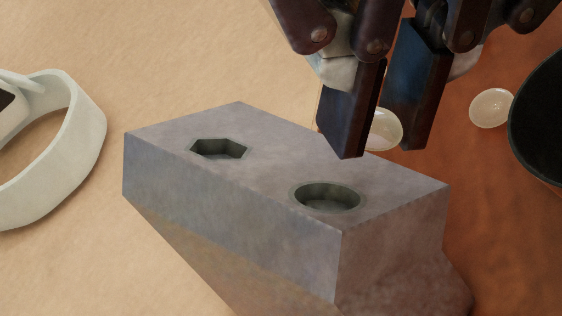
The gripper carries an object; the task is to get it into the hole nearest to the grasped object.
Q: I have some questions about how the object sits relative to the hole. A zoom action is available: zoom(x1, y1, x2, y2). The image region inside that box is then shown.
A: zoom(210, 66, 460, 316)
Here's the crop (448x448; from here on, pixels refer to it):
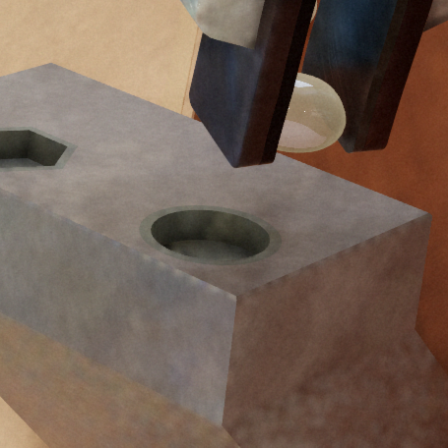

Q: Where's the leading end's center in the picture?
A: [287, 132]

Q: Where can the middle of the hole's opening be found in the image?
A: [210, 234]

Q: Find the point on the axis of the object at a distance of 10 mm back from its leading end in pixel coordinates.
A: [296, 83]

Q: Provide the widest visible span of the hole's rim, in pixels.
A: 119

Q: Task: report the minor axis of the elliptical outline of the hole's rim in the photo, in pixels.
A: 49

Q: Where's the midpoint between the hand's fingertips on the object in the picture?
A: [286, 128]

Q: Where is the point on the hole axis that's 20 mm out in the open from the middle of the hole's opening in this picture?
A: [222, 131]

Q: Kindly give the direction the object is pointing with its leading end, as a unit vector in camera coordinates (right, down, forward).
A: [-0.11, 0.86, 0.50]

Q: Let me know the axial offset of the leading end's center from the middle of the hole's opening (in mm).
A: 20.8

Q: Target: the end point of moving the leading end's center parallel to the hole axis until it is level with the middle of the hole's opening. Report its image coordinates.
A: [274, 239]

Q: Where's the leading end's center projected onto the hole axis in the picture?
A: [222, 127]

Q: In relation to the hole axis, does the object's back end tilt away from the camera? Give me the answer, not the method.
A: No

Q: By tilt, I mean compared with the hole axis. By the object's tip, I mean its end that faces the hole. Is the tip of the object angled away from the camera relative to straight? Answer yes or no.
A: yes

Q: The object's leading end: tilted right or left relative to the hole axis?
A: Left
